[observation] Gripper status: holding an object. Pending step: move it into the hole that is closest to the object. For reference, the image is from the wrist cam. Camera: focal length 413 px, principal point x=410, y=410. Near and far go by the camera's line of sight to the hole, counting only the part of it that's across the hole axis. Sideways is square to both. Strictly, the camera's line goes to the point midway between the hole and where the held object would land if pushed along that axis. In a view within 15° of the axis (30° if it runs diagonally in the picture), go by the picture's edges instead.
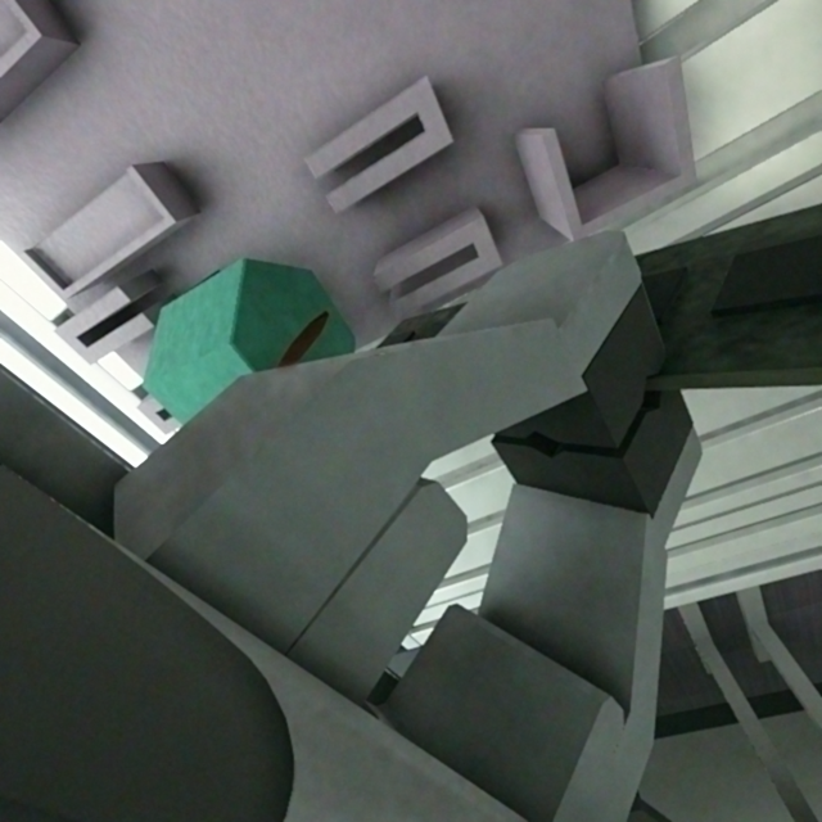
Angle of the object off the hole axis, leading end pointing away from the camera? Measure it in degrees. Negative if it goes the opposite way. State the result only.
26
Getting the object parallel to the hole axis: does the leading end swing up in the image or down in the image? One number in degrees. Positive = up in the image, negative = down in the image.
-4
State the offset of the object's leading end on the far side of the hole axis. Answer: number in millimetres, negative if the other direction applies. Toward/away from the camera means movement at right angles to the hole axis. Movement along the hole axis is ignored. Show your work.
Leading end at x=370, y=357, hole at x=305, y=339
Gap along the axis ≈ 16.9 mm
Pushed straight in, it lands at x=323, y=374
Its miss has a component of 2.3 px farther from the camera
Scale that way ≈ 2.23 px/mm
Offset = 2.3 / 2.23 = 1.0 mm
Final answer: 1.0
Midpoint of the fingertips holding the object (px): x=609, y=341
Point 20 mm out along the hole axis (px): x=362, y=315
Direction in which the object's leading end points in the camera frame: [-0.61, -0.01, 0.79]
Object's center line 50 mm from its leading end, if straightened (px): x=561, y=287
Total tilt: 27°
